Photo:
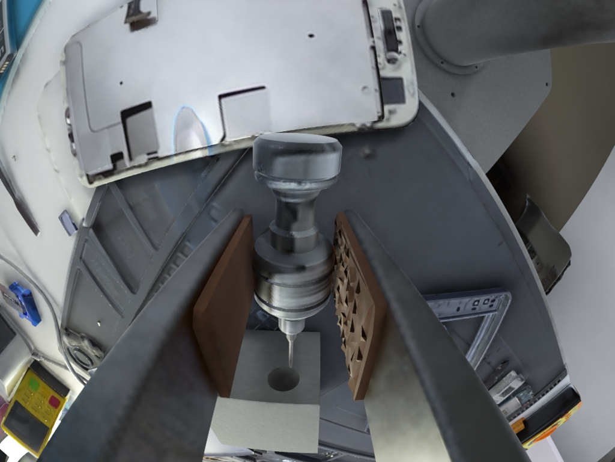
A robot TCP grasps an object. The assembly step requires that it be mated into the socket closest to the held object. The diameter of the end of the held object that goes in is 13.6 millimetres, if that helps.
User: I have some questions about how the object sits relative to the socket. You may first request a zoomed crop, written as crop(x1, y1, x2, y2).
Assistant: crop(210, 260, 360, 410)
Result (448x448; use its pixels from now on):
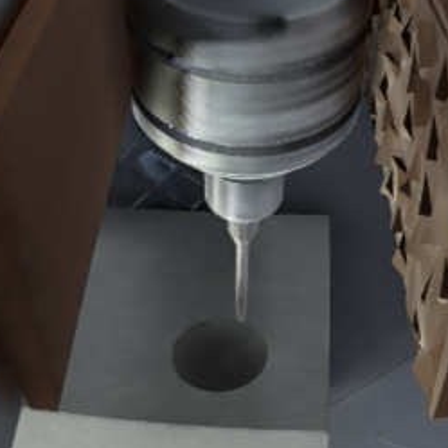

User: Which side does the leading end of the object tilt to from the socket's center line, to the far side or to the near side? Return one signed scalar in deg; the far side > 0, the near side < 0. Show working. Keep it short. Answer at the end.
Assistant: If it were straight, the object would be seen about 39° from end-on
It's seen about 35° from end-on
Its back end leans 39 - 35 = 4° to the near side, so its leading end points to the far side
Final answer: +4

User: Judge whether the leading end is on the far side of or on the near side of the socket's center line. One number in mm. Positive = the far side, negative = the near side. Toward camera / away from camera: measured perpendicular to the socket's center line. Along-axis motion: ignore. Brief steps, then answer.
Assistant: Leading end at [240, 320], socket at [219, 353]
Gap along the axis ≈ 6.3 mm
Pushed straight in, it lands at [242, 345]
Its miss has a component of 6.1 px to the far side
Scale that way ≈ 5.14 px/mm
Offset = 6.1 / 5.14 = 1.2 mm
Final answer: +1.2

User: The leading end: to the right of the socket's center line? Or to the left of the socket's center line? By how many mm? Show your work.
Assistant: Leading end at [240, 320], socket at [219, 353]
Gap along the axis ≈ 6.3 mm
Pushed straight in, it lands at [242, 345]
Its miss has a component of 24.2 px right
Scale that way ≈ 6.74 px/mm
Offset = 24.2 / 6.74 = 3.6 mm
Final answer: right, 3.6 mm

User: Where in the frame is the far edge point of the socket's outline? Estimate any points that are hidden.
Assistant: [216, 318]

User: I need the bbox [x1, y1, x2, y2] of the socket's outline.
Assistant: [171, 318, 268, 392]

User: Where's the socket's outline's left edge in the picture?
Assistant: [171, 357]

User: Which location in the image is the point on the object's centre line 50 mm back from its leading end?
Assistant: [248, 46]

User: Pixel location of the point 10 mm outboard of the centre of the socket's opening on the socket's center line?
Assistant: [214, 313]

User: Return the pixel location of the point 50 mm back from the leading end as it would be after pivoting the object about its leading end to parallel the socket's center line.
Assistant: [218, 28]

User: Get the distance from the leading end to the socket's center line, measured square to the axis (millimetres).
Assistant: 3.8 mm
